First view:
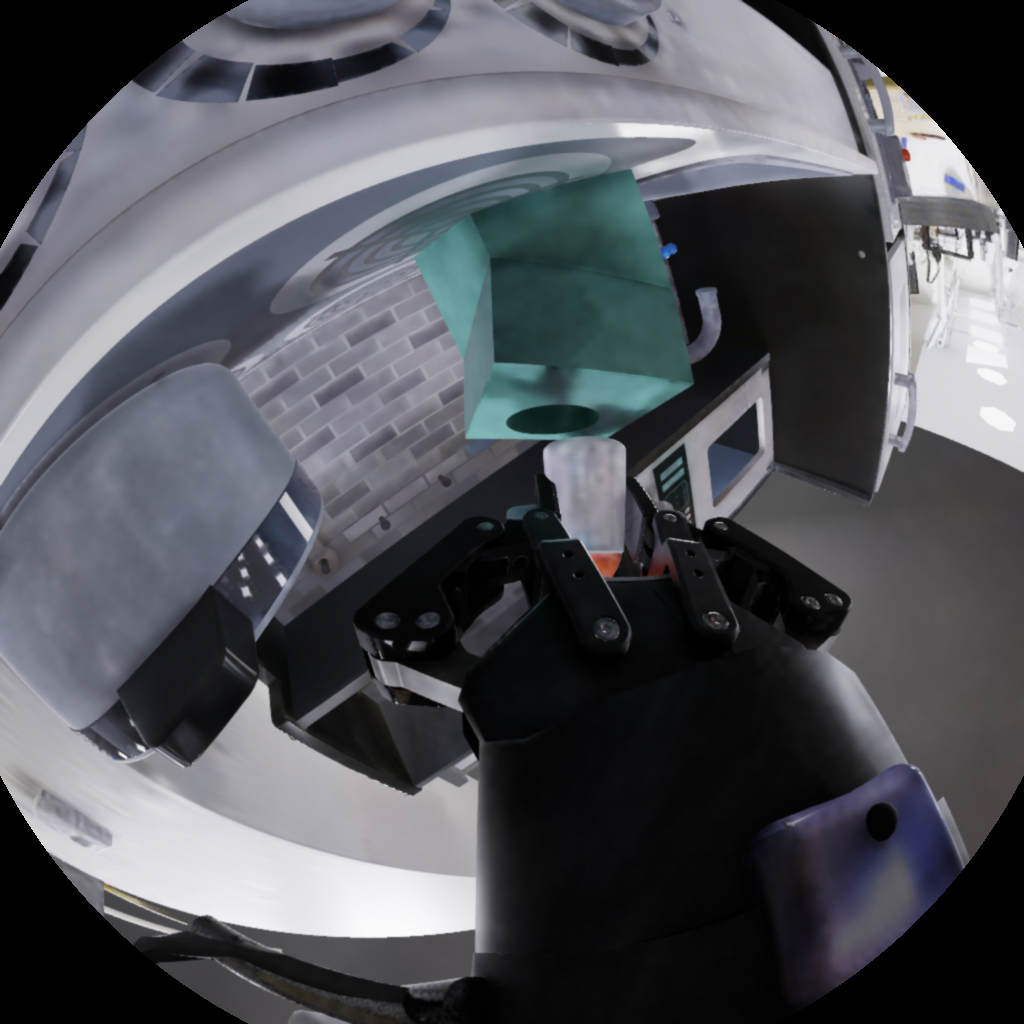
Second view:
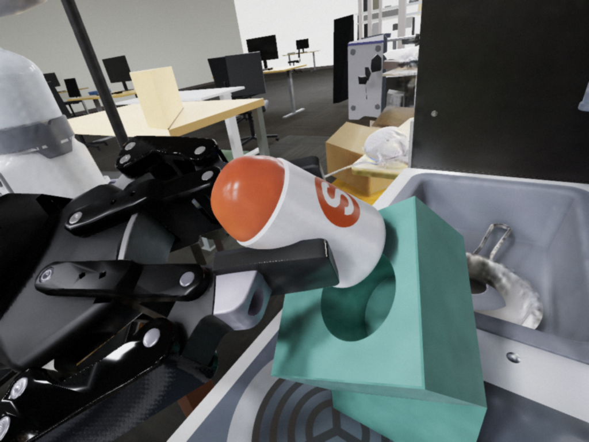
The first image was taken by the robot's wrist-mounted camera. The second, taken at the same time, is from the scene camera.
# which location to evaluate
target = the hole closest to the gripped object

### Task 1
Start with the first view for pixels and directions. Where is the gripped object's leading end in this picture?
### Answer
[584, 447]

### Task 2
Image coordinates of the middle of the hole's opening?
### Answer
[552, 421]

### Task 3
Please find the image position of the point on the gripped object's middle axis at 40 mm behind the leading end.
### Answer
[586, 539]

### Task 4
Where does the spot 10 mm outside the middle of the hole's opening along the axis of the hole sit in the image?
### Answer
[554, 444]

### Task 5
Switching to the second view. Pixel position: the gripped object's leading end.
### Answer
[351, 245]

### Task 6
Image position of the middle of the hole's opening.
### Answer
[354, 291]

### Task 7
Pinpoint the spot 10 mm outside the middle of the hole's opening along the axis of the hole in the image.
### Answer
[337, 283]

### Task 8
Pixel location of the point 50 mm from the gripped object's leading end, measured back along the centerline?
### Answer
[246, 194]

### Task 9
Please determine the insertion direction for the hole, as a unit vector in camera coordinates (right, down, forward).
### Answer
[0.75, 0.43, 0.50]

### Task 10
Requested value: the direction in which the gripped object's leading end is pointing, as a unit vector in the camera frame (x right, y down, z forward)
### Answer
[0.77, 0.37, 0.52]

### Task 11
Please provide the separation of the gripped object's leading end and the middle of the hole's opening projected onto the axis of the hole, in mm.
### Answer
9.5 mm

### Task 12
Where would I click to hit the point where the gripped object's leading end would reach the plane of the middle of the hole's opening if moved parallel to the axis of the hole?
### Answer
[366, 254]

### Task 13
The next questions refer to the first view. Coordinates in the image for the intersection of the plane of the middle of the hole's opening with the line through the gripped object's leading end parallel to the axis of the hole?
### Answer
[582, 426]

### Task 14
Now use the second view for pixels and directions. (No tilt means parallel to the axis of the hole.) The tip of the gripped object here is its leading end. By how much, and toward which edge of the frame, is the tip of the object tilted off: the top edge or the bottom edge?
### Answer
4° toward the top edge

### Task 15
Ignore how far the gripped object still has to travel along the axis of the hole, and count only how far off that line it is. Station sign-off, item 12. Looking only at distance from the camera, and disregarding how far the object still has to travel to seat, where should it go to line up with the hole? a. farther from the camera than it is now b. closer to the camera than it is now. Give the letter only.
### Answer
b

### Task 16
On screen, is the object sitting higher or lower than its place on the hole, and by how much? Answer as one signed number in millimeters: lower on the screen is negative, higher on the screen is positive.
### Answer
+15.9 mm

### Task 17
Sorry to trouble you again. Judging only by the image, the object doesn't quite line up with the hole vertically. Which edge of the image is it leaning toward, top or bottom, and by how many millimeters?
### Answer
Top, 15.9 mm
